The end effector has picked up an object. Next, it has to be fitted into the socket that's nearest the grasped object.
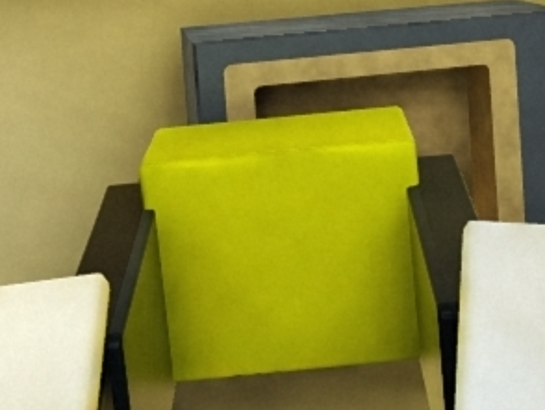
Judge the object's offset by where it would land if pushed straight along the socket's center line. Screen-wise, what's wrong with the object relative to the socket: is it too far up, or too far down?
It's too far down on the screen.

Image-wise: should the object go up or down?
Up

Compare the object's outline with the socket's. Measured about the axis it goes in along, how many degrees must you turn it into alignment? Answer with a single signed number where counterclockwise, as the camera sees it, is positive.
-1.7 degrees

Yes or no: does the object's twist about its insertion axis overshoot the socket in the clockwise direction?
No

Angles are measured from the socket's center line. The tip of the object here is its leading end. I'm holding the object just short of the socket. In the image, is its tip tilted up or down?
Up

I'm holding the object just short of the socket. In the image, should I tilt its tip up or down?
Down

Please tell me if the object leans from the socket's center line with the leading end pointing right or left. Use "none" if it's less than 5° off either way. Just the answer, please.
right

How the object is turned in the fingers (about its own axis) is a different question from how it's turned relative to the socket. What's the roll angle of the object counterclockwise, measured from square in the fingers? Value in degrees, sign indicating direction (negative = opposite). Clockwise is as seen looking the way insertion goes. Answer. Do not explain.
0.2
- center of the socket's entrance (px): (380, 174)
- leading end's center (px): (288, 215)
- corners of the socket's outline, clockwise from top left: (253, 86), (489, 63), (500, 258), (267, 288)
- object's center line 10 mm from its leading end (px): (287, 241)
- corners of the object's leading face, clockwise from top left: (154, 127), (401, 104), (418, 301), (176, 324)
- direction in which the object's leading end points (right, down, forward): [-0.01, -0.10, 0.99]
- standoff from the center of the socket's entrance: 4.0 mm
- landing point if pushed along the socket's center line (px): (283, 207)
